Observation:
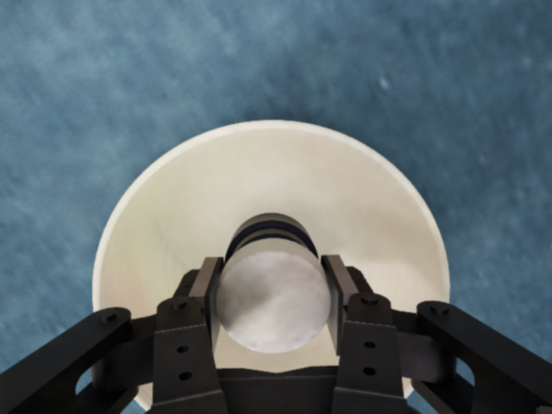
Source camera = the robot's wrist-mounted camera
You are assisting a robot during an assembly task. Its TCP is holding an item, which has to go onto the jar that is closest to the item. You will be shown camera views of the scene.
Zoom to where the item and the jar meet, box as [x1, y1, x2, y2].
[190, 200, 350, 360]
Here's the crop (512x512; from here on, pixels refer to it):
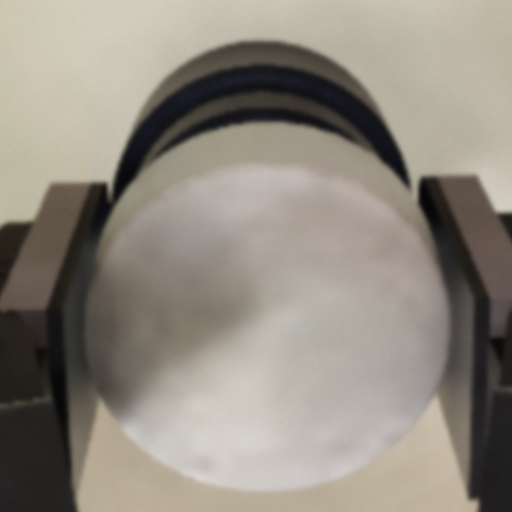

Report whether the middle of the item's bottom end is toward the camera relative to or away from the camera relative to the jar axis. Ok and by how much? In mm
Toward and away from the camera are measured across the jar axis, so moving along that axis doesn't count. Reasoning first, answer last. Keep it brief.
Leading end at x=266, y=280, jar at x=263, y=249
Gap along the axis ≈ 5.6 mm
Pushed straight on, it lands at x=265, y=262
Its miss has a component of 12.9 px away from the camera
Scale that way ≈ 7.86 px/mm
Offset = 12.9 / 7.86 = 1.6 mm
=> Away, 1.6 mm

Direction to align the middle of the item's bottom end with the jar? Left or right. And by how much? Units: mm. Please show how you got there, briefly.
Leading end at x=266, y=280, jar at x=263, y=249
Gap along the axis ≈ 5.6 mm
Pushed straight on, it lands at x=265, y=262
Its miss has a component of 1.7 px right
Scale that way ≈ 8.22 px/mm
Offset = 1.7 / 8.22 = 0.2 mm
=> Left, 0.2 mm

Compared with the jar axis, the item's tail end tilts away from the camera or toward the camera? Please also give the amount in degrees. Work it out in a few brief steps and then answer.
Leading end at x=266, y=280
10 mm back along its center line: x=268, y=325
If it were straight, that would be at x=268, y=314
The difference has a component of 10.4 px away from the camera
At about 8.65 px/mm, that's 10.4 / 8.65 = 1.2 mm
Its tail end leans asin(1.2 / 10) = 7° that way, so its leading end points toward the camera
=> Away, 7°
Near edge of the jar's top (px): x=257, y=112
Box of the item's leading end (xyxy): [95, 120, 436, 427]
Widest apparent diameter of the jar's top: 279 px
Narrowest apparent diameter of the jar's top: 262 px
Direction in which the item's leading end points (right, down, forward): [-0.03, -0.29, 0.96]
